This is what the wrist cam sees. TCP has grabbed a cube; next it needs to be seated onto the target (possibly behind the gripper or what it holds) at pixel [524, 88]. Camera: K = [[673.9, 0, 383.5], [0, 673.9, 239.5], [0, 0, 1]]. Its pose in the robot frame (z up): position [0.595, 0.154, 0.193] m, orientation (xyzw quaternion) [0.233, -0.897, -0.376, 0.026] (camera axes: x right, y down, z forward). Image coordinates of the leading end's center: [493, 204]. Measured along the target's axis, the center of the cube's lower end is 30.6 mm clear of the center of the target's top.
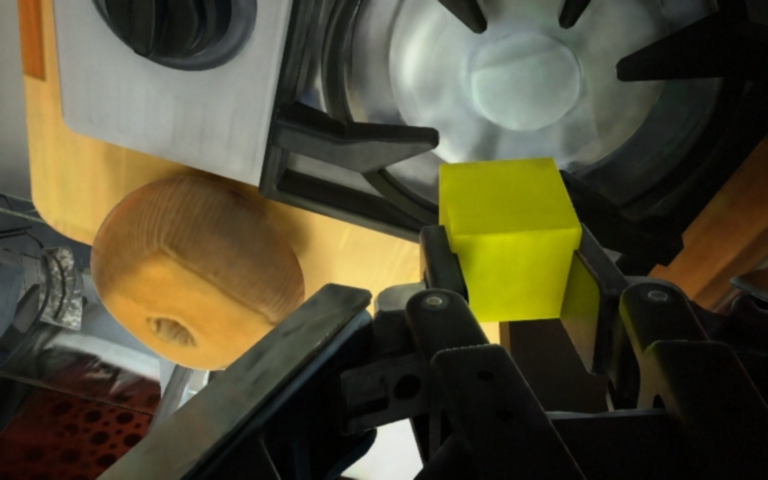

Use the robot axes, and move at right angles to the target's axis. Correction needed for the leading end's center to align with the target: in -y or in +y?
-y
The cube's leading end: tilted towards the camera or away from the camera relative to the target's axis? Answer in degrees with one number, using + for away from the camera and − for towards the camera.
1
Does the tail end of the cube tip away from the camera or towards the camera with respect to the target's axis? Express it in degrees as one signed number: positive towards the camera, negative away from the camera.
1
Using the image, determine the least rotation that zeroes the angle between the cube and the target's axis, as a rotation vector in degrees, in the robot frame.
[-7, 7, 0]
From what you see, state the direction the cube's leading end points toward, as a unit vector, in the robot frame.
[0.13, 0.12, -0.99]
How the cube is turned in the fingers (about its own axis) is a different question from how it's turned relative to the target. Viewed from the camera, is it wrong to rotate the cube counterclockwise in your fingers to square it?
Yes
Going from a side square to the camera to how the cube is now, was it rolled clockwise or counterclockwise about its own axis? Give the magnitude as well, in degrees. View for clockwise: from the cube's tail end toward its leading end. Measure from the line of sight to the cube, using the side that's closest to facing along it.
Clockwise, 14°
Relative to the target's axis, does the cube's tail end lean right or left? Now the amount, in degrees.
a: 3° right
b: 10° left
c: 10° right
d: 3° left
c
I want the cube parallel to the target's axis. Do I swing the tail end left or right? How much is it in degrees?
Left, 10°
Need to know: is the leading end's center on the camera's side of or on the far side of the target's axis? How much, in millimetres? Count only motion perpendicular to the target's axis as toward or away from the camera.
Far side, 17 mm
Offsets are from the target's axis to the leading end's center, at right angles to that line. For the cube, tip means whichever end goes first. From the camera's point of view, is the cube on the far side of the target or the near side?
The far side
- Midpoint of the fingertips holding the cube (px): [500, 253]
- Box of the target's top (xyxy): [472, 39, 578, 132]
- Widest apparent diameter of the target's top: 107 px
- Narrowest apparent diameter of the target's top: 91 px
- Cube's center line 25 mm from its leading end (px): [509, 268]
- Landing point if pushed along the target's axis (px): [494, 138]
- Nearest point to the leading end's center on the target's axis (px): [527, 152]
